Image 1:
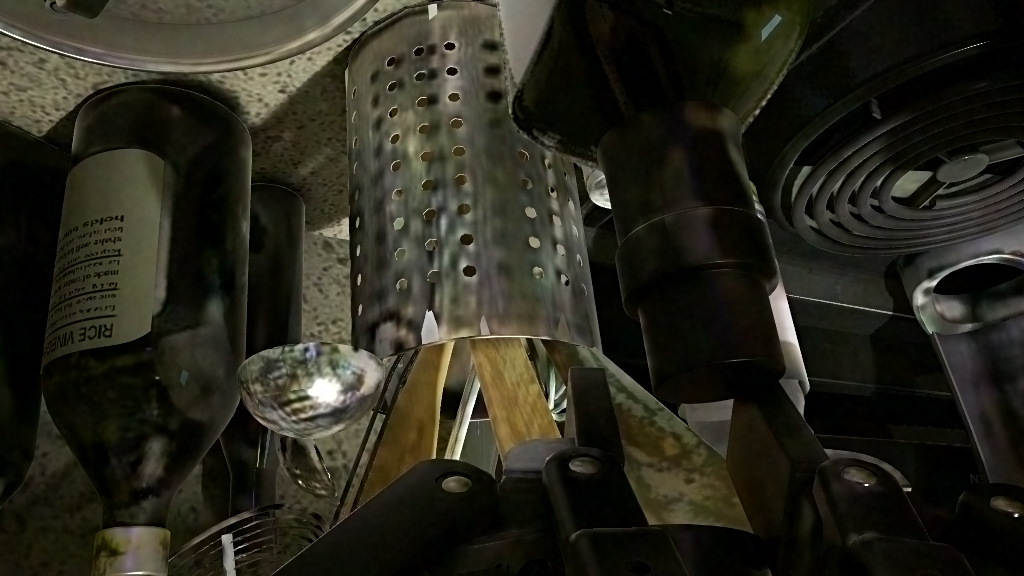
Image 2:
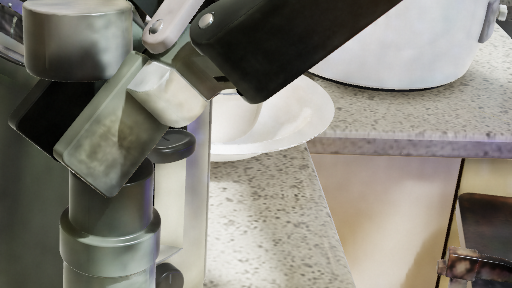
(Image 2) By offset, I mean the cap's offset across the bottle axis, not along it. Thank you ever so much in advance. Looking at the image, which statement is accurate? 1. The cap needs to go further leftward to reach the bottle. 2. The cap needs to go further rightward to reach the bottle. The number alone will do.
2

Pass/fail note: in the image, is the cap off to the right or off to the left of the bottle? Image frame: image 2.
Off to the left

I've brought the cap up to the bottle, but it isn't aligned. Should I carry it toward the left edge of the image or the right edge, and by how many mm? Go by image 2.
The right edge, 9.6 mm

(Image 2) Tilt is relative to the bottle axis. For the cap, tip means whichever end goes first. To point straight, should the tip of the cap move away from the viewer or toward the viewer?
away

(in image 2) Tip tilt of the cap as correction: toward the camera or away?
As correction, the tip should be tilted 8° away from the camera.

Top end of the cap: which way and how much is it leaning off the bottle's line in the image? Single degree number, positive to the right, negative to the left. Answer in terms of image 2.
-2°

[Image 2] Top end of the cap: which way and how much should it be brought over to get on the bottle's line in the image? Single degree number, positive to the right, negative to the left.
2°

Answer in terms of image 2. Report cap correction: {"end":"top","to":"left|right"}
{"end":"top","to":"right"}

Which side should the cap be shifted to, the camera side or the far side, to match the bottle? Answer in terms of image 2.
The camera side, 8.1 mm.

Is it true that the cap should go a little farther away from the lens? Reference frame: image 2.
No
